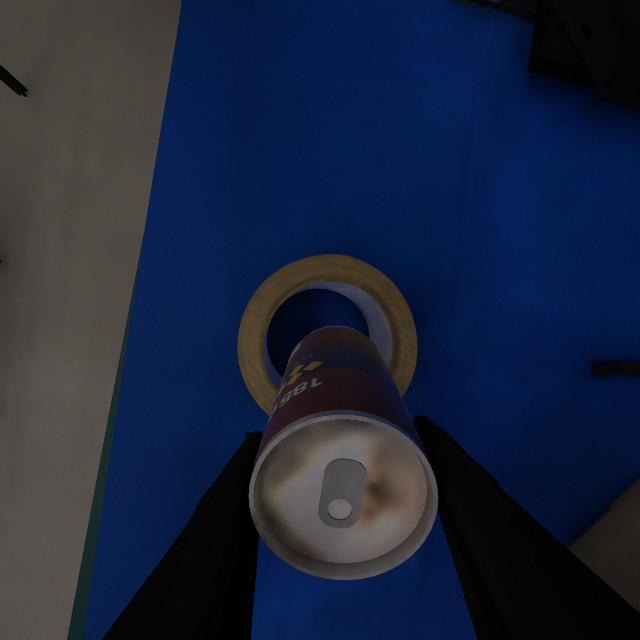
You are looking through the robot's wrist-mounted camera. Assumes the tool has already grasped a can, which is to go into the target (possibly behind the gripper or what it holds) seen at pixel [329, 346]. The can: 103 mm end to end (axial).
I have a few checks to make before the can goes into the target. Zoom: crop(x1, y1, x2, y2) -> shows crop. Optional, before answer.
crop(200, 180, 510, 490)
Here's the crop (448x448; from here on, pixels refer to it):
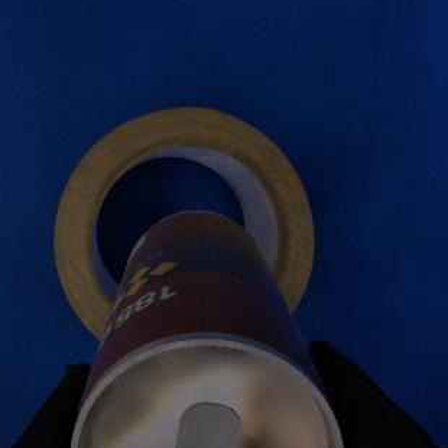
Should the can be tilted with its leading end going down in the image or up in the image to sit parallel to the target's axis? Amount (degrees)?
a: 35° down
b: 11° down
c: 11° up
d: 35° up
b
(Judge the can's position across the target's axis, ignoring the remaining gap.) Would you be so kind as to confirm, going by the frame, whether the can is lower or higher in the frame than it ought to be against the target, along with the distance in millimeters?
Lower, 12 mm
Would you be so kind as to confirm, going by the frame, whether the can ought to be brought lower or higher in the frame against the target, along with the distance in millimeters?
Higher, 12 mm
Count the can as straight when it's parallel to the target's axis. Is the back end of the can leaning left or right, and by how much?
Left, 8°
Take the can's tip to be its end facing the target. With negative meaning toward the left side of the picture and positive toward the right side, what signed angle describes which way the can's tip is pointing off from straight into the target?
+8°
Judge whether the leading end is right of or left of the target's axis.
Right
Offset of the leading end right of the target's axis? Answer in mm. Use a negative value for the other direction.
1
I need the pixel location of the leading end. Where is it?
[196, 275]
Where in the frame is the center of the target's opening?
[186, 240]
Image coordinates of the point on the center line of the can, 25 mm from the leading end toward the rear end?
[198, 301]
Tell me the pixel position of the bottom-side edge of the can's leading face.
[196, 337]
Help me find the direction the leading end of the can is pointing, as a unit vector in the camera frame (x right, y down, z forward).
[0.03, -0.21, 0.98]
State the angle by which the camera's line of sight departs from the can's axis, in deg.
20
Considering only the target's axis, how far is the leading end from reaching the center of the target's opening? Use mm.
Unclear when looking along the axis: probably 10 to 32 mm. A look from the side would help.
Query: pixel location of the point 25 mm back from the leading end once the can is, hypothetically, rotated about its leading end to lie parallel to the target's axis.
[209, 286]
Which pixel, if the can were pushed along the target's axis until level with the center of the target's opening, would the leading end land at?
[190, 269]
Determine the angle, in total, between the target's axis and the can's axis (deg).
14
